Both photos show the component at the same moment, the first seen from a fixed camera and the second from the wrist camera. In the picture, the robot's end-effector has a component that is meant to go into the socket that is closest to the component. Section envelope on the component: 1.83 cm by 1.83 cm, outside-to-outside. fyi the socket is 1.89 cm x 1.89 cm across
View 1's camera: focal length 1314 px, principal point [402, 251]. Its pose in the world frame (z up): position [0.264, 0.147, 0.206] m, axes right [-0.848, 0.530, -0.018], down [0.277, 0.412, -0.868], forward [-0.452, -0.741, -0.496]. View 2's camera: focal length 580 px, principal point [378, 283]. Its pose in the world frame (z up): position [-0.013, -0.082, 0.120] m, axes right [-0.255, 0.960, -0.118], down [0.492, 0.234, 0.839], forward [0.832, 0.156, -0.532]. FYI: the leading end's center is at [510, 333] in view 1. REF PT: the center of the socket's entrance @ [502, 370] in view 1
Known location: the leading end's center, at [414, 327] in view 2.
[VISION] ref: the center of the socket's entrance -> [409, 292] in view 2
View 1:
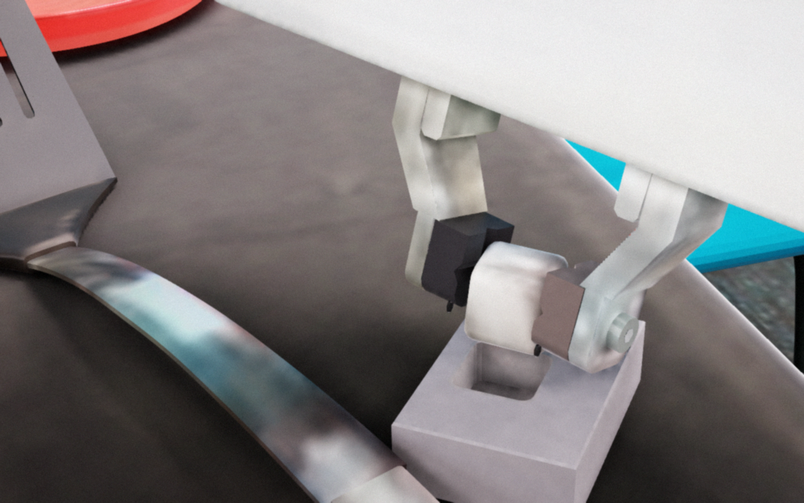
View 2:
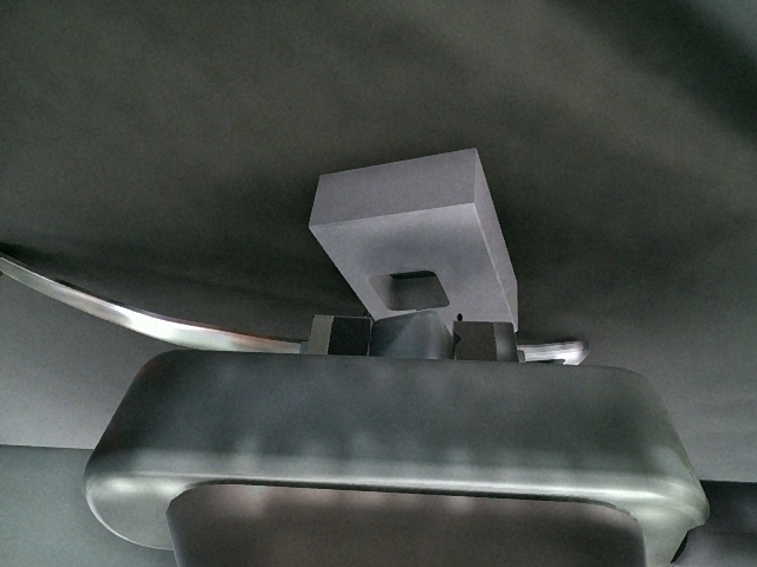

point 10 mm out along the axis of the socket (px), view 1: [503, 333]
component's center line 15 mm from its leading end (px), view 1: [519, 273]
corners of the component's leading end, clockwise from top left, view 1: [482, 307], [558, 325], [541, 361], [461, 341]
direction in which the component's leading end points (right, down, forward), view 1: [-0.09, 0.88, 0.46]
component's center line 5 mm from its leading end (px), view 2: [413, 343]
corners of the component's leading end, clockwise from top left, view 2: [370, 316], [435, 303], [456, 338], [395, 349]
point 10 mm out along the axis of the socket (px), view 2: [406, 323]
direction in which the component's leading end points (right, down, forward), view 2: [0.07, -0.78, 0.62]
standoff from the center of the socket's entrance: 11 mm
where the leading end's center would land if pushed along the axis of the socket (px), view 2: [417, 293]
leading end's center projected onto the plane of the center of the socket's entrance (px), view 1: [509, 374]
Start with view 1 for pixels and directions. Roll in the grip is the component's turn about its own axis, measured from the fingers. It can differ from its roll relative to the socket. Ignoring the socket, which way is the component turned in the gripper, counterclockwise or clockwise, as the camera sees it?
It's turned counterclockwise in the gripper.
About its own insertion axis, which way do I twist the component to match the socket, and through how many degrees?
Clockwise, through 4 degrees.
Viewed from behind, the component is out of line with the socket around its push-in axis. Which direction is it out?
Counterclockwise
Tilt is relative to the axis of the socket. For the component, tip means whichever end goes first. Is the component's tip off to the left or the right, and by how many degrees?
The left, 6°
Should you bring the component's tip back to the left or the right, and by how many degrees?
The right, 6°
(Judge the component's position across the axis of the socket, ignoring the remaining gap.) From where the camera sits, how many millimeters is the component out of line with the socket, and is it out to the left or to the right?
2 mm, to the right
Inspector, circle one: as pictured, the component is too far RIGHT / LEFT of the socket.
Right
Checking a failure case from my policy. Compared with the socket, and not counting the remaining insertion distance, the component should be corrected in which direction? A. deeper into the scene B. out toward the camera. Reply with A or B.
A
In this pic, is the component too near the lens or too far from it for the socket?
Too near
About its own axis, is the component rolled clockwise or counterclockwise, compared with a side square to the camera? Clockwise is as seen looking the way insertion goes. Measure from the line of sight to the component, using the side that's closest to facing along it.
clockwise
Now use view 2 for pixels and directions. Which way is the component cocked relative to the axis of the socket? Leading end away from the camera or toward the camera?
away
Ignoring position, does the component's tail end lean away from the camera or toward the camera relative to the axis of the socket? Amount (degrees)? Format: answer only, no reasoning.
toward, 6°
